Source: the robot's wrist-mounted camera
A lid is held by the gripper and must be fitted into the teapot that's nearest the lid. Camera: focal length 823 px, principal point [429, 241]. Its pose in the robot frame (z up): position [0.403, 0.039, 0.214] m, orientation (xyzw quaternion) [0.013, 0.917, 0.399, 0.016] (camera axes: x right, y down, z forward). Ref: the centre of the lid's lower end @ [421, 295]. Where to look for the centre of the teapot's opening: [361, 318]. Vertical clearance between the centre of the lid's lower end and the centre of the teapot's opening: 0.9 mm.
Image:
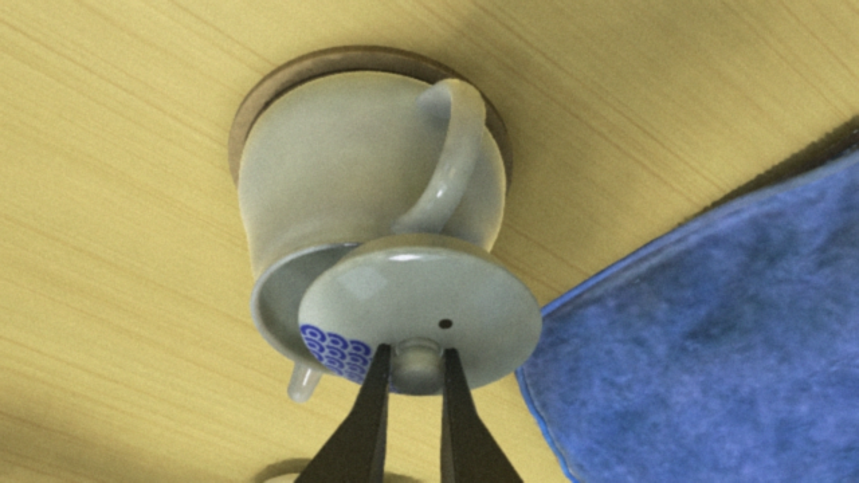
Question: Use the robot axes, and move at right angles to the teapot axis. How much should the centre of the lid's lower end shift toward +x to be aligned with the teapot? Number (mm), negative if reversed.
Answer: 17.4
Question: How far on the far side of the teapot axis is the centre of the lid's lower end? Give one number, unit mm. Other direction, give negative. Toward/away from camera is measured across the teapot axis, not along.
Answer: -12.8
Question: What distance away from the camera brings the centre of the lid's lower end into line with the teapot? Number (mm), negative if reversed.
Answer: 12.8
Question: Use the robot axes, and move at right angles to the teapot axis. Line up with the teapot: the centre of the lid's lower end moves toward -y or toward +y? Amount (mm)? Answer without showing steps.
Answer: 10.9 mm +y
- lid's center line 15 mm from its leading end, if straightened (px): [419, 340]
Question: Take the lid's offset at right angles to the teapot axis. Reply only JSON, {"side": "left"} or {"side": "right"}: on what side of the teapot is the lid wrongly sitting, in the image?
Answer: {"side": "right"}
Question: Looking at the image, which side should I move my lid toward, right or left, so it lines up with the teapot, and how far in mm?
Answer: Left, 16.1 mm
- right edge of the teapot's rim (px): [464, 324]
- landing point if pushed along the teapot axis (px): [421, 293]
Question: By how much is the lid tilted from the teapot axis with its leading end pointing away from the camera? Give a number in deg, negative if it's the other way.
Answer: 0
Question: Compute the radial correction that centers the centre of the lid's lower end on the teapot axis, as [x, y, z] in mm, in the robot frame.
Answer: [17.4, 10.9, 0.0]
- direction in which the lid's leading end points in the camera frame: [0.02, -0.74, 0.68]
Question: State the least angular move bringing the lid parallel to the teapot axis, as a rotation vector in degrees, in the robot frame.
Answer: [0, 0, 0]
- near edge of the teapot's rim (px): [362, 248]
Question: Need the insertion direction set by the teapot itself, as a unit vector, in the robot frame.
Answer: [0.00, 0.00, -1.00]
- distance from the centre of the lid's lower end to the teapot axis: 20.6 mm
